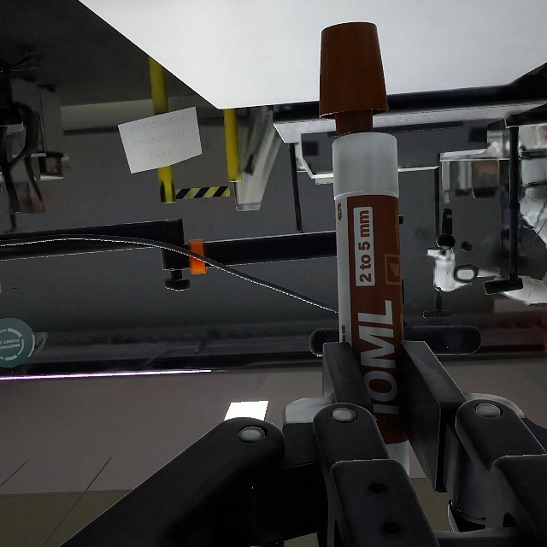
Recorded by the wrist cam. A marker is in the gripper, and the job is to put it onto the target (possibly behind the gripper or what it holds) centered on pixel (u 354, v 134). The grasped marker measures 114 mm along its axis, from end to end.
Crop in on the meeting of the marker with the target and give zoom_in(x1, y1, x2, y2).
zoom_in(280, 110, 450, 280)
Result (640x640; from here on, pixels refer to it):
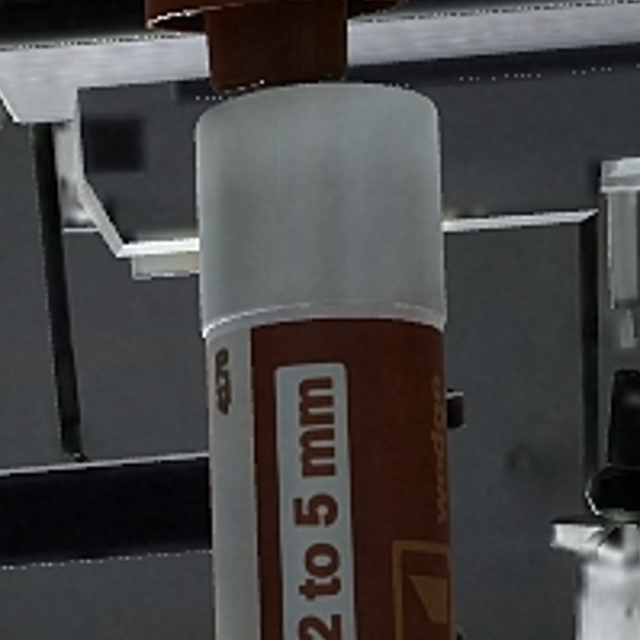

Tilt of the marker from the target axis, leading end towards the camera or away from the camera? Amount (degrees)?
Away, 13°

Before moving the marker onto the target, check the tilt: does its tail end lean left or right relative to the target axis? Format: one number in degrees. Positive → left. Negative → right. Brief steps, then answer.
Leading end at (315, 117)
30 mm back along its center line: (330, 519)
If it were straight, that would be at (337, 519)
The difference has a component of 8.0 px left
At about 13.59 px/mm, that's 8.0 / 13.59 = 0.6 mm
Its tail end leans asin(0.6 / 30) = 1° that way, so its leading end points right
Answer: 1
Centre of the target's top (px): (279, 90)
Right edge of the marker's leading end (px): (437, 109)
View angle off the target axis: 86°
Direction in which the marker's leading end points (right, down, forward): [-0.02, -1.00, 0.09]
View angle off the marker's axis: 73°
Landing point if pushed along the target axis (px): (313, 89)
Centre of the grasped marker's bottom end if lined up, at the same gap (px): (281, 118)
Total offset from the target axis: 3.3 mm
